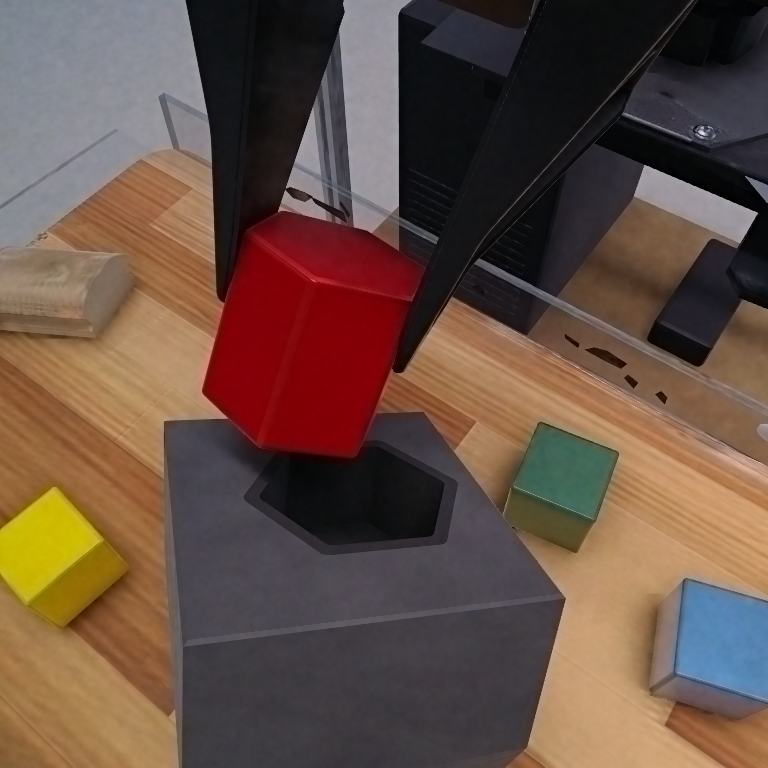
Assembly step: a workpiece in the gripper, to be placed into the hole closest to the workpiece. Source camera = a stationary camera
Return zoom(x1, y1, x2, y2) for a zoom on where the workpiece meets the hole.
zoom(60, 298, 530, 768)
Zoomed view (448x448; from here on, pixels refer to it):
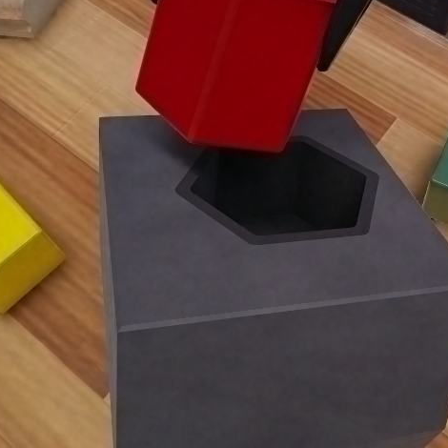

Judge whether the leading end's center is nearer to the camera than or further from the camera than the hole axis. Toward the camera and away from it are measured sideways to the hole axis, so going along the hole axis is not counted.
further

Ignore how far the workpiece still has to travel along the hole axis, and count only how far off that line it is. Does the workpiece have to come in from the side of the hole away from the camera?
Yes

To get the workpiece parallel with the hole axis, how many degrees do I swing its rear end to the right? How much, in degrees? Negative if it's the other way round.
-13

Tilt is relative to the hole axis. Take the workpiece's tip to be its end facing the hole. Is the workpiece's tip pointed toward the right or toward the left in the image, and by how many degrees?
Toward the left, 13°

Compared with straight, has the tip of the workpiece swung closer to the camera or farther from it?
farther

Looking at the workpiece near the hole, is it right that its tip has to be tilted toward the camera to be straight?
Yes
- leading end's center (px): (221, 104)
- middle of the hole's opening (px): (282, 183)
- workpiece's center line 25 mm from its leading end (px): (251, 15)
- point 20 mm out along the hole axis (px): (290, 110)
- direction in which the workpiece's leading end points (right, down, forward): [-0.33, 0.83, 0.45]
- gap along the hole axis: 1.66 cm
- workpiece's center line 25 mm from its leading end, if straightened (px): (228, 7)
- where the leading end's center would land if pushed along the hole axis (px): (217, 162)
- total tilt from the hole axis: 14 deg
